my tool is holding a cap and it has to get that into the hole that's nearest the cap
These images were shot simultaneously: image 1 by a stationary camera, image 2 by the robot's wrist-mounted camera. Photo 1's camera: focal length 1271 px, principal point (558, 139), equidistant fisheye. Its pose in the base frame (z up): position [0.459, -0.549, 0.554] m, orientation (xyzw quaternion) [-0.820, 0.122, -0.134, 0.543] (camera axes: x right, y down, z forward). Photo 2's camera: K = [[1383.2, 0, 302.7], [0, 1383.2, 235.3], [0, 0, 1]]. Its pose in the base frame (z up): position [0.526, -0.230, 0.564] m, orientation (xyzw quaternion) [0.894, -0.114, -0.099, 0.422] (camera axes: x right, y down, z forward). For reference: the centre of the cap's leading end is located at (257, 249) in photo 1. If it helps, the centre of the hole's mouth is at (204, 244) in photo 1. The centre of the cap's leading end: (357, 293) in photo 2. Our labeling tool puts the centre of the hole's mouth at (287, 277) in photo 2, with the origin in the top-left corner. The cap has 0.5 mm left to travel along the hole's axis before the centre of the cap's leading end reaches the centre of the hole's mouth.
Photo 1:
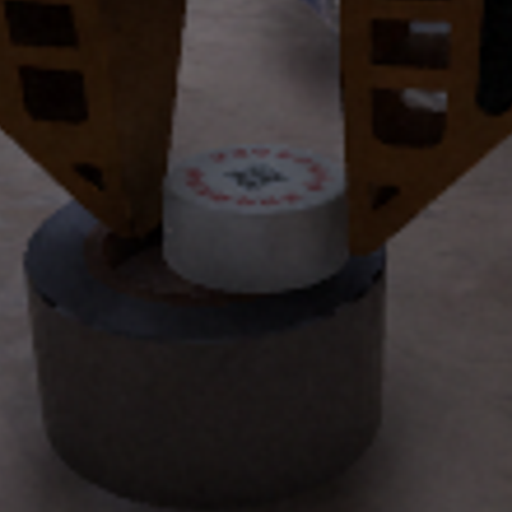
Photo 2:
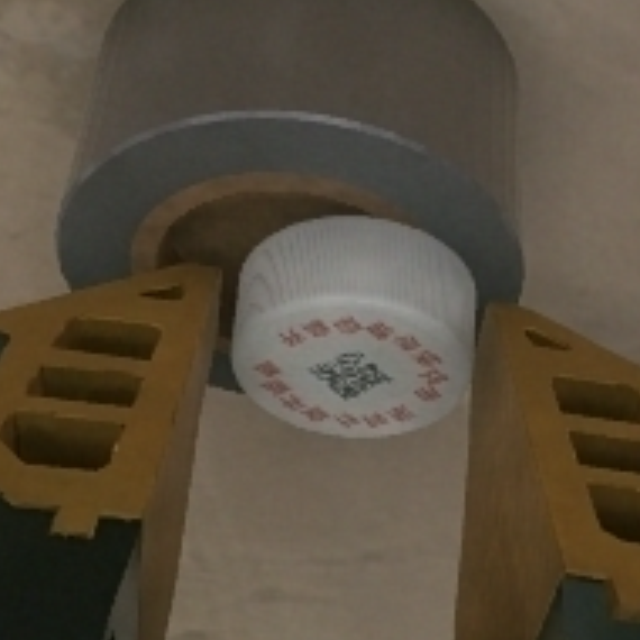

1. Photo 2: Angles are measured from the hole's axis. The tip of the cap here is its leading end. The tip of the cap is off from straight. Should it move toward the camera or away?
toward

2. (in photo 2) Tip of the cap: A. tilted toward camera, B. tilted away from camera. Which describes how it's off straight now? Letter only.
B

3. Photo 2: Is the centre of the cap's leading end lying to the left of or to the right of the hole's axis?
Right

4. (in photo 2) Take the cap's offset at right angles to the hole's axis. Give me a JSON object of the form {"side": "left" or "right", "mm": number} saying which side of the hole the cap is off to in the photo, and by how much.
{"side": "right", "mm": 9.1}

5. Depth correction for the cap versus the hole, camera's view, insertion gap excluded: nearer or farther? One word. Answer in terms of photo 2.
nearer
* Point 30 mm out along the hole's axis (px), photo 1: (200, 70)
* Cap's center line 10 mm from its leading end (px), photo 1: (256, 192)
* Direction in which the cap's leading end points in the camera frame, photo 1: [-0.08, 0.93, 0.35]
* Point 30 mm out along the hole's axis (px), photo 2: (264, 484)
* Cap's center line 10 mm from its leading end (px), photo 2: (351, 356)
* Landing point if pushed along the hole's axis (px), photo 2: (357, 289)
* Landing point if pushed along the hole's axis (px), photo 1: (257, 252)
